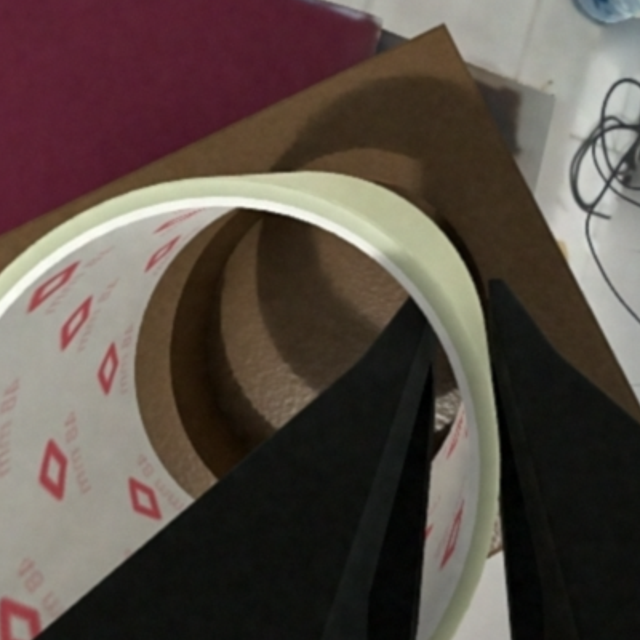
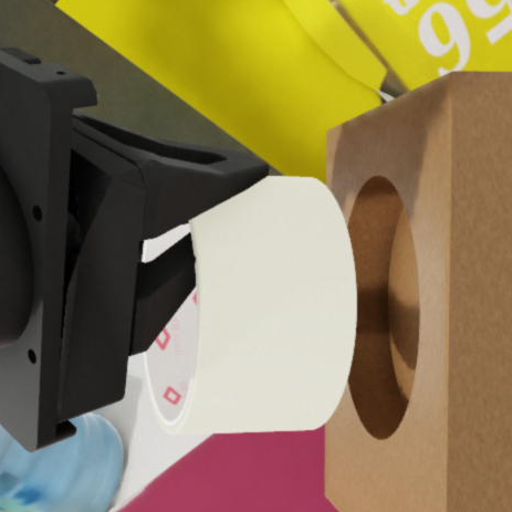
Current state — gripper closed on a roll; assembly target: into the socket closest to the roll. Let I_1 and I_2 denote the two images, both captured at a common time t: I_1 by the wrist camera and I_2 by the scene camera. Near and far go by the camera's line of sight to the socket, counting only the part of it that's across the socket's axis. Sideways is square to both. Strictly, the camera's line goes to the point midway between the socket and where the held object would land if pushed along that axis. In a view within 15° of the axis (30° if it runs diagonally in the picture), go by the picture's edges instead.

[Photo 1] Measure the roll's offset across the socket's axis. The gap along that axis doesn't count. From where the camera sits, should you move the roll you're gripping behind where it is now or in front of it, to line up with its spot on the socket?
Behind

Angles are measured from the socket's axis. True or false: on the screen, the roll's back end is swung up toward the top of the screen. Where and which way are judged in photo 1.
False

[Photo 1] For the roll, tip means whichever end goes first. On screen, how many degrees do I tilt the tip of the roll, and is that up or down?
8.7°, down

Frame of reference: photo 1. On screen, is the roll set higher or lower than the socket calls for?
lower

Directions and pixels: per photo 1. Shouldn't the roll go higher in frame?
Yes
